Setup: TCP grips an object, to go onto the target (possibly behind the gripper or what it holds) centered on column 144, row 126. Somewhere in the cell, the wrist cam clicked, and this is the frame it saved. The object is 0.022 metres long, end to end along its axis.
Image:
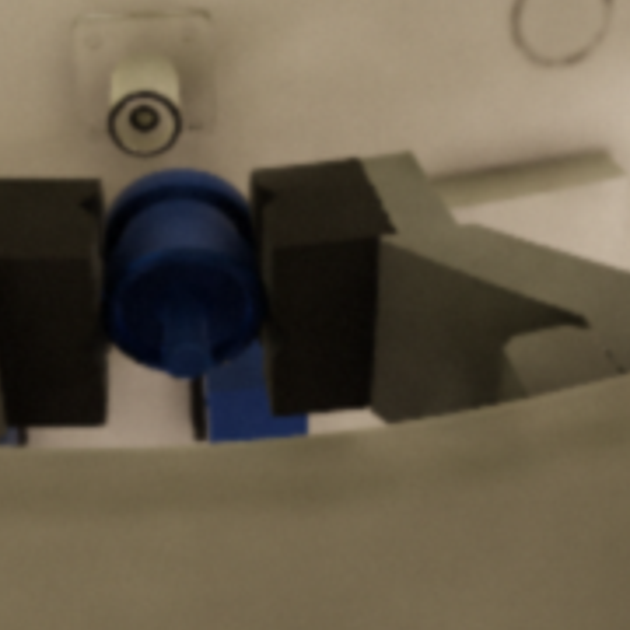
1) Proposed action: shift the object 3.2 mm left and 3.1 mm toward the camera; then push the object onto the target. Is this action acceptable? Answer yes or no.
Yes. It's already straight, so go ahead.
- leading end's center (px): [178, 231]
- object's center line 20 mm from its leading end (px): [186, 349]
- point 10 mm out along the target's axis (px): [144, 162]
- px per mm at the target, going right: 8.8
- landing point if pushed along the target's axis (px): [173, 149]
